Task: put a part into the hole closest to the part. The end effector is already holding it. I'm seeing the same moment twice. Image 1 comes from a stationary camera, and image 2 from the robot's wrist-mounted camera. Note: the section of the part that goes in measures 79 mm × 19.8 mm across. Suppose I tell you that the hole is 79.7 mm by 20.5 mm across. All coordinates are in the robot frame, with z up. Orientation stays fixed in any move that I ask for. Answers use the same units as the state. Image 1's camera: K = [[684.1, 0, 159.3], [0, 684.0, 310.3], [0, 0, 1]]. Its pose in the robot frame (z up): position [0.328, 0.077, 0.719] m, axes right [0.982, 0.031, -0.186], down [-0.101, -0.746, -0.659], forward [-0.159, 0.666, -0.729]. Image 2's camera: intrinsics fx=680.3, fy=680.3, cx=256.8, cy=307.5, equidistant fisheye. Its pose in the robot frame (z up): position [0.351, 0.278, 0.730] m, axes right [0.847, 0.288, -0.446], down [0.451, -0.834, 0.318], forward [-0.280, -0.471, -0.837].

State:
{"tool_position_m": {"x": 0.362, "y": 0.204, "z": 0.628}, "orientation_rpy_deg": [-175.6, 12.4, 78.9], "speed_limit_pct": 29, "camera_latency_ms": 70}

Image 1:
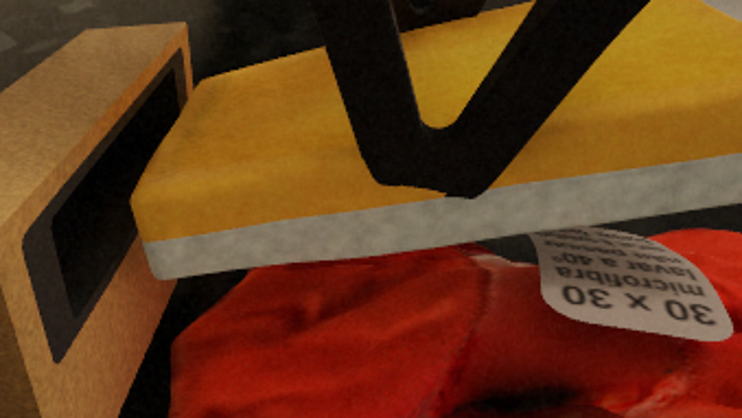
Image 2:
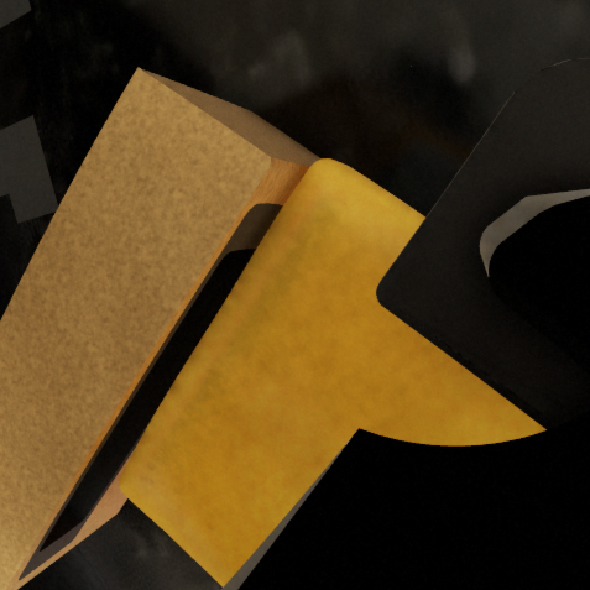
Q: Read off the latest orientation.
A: [-175.6, 12.4, 78.9]
